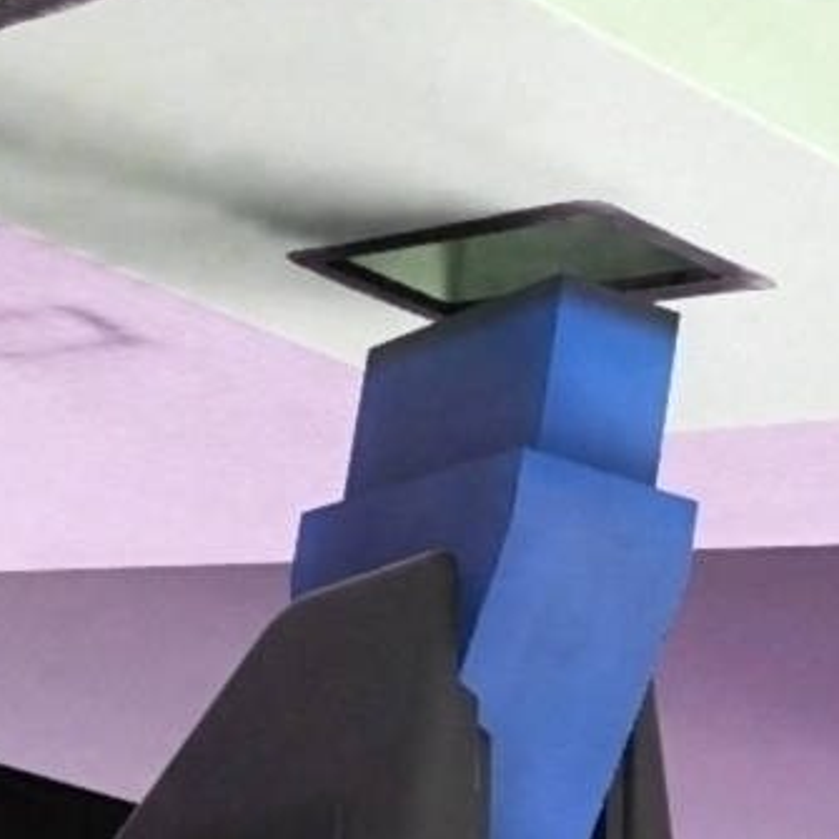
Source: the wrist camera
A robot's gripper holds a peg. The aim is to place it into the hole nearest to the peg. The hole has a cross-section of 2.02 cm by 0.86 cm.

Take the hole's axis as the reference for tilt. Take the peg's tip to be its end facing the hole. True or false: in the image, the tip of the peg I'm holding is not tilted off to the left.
False

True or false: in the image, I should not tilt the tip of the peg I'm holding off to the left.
True

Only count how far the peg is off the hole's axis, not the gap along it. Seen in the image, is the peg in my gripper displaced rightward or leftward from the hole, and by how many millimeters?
Rightward, 0.6 mm

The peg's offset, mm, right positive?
0.6 mm

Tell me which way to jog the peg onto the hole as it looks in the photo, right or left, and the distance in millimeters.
Left, 0.6 millimeters

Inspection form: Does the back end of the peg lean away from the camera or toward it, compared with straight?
The back end leans 2.2° toward the camera.

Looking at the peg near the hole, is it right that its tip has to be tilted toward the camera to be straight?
Yes
